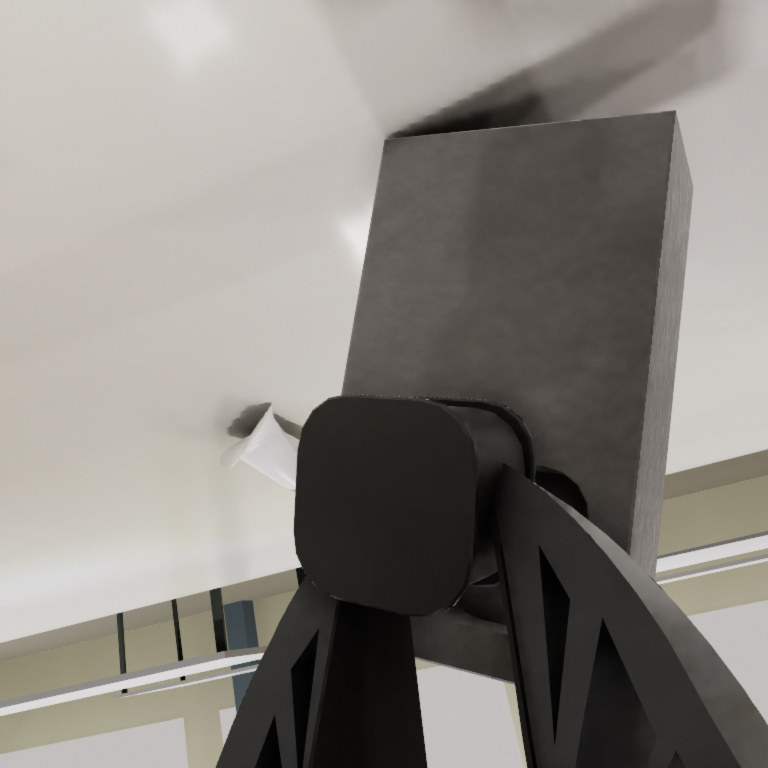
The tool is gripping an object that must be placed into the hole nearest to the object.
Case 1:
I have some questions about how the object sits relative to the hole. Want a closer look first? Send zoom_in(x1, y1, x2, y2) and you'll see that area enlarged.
zoom_in(250, 280, 700, 730)
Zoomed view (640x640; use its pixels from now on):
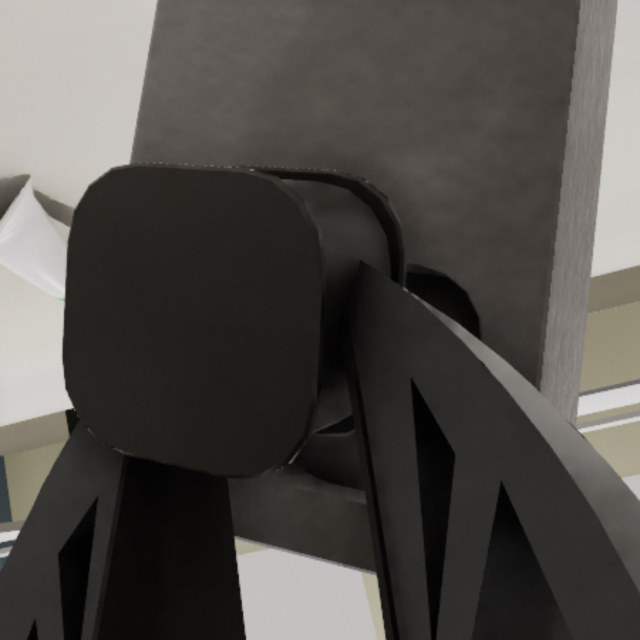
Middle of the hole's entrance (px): [356, 376]
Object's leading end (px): [287, 295]
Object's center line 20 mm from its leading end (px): [186, 314]
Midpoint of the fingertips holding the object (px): [232, 279]
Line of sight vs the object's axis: 28°
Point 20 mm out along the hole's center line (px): [299, 370]
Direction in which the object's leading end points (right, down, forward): [0.53, 0.03, 0.85]
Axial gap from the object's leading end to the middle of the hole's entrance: 28.4 mm
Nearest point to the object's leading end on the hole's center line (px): [270, 367]
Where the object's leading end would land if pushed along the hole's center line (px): [370, 317]
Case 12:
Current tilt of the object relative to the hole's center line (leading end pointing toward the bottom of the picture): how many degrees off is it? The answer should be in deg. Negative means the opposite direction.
-11
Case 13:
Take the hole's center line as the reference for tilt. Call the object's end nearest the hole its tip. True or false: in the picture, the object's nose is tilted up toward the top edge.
True
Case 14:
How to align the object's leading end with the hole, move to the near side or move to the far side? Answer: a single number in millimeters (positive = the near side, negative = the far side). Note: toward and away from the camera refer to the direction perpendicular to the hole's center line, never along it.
-0.5
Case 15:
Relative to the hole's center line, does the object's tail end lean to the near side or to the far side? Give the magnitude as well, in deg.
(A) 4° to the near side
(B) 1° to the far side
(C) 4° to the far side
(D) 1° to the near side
C
